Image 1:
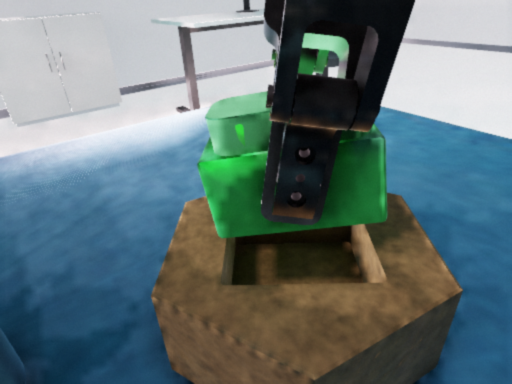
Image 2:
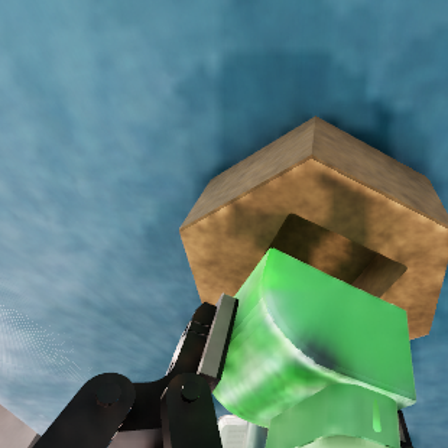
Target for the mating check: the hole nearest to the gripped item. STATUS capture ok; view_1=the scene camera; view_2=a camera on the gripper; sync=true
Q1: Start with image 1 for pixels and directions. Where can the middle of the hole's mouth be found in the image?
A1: [296, 236]
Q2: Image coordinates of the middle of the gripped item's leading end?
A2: [297, 190]
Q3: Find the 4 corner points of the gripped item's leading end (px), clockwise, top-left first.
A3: [235, 169], [358, 153], [388, 222], [217, 239]
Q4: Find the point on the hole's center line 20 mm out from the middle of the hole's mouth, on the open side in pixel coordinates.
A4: [297, 201]
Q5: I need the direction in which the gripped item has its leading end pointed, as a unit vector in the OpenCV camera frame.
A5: [0.18, 0.85, 0.50]
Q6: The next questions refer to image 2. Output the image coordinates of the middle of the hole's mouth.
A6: [315, 287]
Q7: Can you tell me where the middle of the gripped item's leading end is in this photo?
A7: [301, 317]
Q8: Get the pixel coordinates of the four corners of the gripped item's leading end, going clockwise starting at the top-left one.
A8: [272, 244], [408, 309], [321, 366], [211, 324]
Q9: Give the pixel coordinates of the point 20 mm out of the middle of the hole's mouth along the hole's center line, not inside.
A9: [314, 320]
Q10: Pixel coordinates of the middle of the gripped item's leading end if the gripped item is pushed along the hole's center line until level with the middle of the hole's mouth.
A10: [304, 282]
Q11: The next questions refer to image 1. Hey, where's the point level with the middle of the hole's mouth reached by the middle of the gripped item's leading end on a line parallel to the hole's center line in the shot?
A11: [296, 228]
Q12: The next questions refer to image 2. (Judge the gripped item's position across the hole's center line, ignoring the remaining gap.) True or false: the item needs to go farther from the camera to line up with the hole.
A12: True
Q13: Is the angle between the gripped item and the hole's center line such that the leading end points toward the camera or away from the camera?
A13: Toward
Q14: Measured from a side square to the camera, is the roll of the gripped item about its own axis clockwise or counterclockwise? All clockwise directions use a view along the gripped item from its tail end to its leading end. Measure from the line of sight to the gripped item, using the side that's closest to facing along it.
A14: Clockwise
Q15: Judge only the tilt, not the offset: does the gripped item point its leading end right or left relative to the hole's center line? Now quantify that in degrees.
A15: Right, 3.0°
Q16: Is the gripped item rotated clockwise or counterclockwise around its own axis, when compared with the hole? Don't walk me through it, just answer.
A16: Clockwise
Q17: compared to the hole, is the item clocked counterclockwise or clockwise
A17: clockwise
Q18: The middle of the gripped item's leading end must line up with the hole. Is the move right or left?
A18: Right
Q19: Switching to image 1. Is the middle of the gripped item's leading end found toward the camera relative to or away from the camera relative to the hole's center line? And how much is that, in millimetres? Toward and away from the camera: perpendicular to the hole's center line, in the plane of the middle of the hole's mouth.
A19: Away, 6.7 mm
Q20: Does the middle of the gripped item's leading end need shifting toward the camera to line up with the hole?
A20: Yes
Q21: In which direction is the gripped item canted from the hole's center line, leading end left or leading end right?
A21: Right
